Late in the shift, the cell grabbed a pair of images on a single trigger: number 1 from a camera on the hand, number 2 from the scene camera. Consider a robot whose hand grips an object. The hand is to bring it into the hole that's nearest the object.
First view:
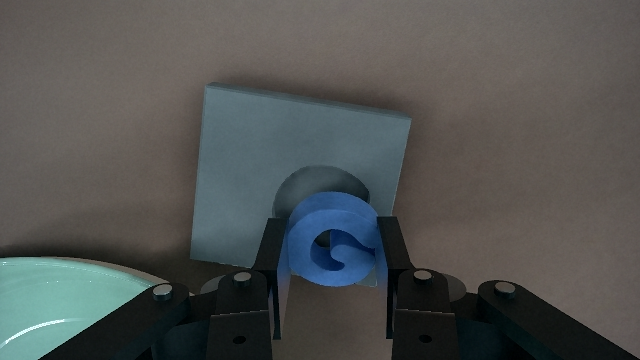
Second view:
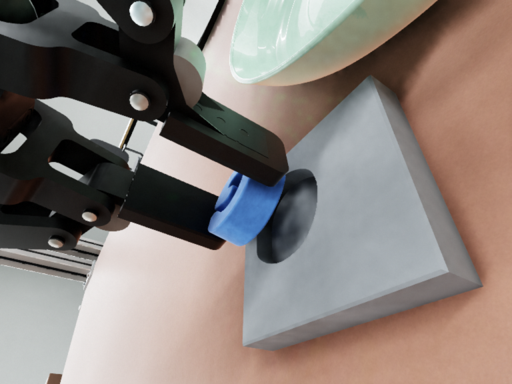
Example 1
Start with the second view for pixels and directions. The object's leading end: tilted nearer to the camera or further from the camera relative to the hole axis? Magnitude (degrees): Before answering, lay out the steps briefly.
Leading end at [259, 207]
10 mm back along its center line: [235, 194]
If it were straight, that would be at [235, 197]
The difference has a component of 1.8 px further from the camera
At about 1.1 px/mm, that's 1.8 / 1.1 = 1.6 mm
Its back end leans asin(1.6 / 10) = 9° that way, so its leading end points nearer to the camera
Final answer: 9 deg nearer
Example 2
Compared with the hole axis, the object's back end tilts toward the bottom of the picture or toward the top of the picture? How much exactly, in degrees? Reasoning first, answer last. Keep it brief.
Leading end at [259, 207]
10 mm back along its center line: [235, 194]
If it were straight, that would be at [235, 197]
The difference has a component of 3.5 px toward the top of the picture
At about 2.87 px/mm, that's 3.5 / 2.87 = 1.2 mm
Its back end leans asin(1.2 / 10) = 7° that way, so its leading end points toward the bottom of the picture
Final answer: 7 deg up
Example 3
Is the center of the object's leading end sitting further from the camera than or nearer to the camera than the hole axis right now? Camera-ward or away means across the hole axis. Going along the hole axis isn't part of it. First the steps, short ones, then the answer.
The second view: leading end at [259, 207], hole at [283, 215]
The first view: leading end at [332, 228], hole at [321, 209]
Let g be the gap along the axis, d the offset away from the second view's camera, and s the offset downward in the second view
s ≈ 0.3 mm
In the second view it looks 9.0 mm out along the axis: 0.85 g + 0.53 d = 9.0
In the first view it looks 4.4 mm across the axis (right is positive): 0.69 d + 0.72 s = 4.4
Solving: g = 6.8 mm, d = 6.1 mm
Final answer: Further
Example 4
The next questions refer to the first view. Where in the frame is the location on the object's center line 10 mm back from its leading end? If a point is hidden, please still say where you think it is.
[332, 245]
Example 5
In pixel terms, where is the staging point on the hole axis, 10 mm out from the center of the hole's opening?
[320, 219]
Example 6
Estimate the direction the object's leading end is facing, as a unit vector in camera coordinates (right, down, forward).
[0.02, -0.47, 0.88]
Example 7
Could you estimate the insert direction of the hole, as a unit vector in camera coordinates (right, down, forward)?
[0.03, -0.28, 0.96]
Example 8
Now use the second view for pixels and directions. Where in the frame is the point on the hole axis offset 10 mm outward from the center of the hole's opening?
[259, 206]
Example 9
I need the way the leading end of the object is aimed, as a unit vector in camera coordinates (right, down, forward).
[0.84, 0.48, 0.27]
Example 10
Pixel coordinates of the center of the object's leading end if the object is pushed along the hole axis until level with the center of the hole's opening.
[274, 213]
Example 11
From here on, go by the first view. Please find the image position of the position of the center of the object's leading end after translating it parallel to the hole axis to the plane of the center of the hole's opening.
[332, 221]
